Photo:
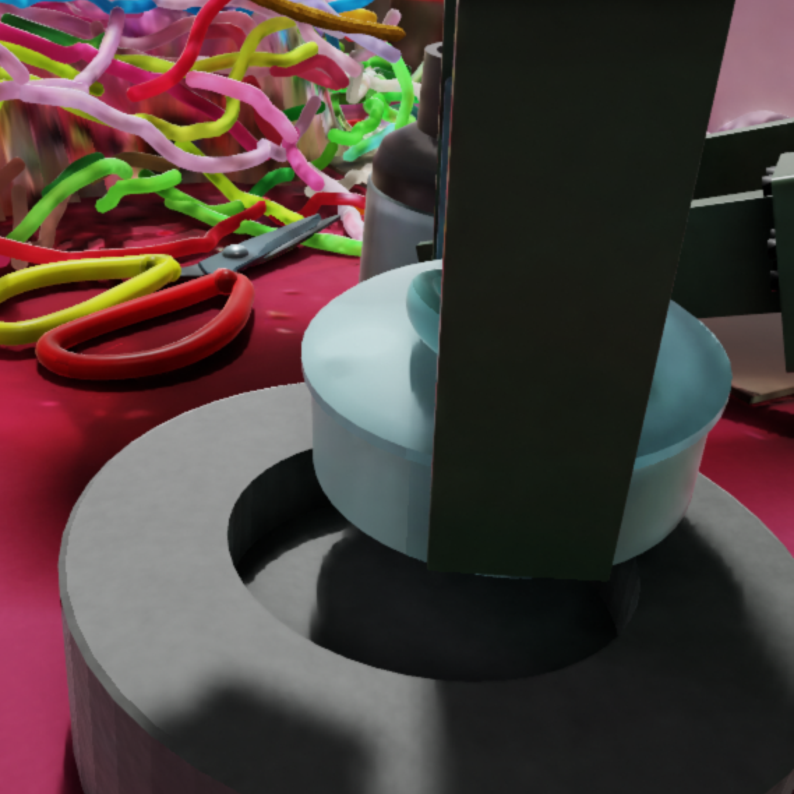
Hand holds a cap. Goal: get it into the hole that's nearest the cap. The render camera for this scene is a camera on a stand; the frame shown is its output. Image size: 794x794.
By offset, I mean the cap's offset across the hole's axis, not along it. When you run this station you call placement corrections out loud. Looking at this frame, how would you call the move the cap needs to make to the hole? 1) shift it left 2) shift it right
1
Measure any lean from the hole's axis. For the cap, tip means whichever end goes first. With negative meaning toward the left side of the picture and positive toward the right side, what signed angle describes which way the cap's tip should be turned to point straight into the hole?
-3°
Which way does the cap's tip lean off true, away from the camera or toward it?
Away
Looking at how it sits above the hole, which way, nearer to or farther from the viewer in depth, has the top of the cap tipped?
Toward the viewer
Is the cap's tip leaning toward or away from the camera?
It's leaning away from the camera.
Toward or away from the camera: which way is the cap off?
Away from the camera
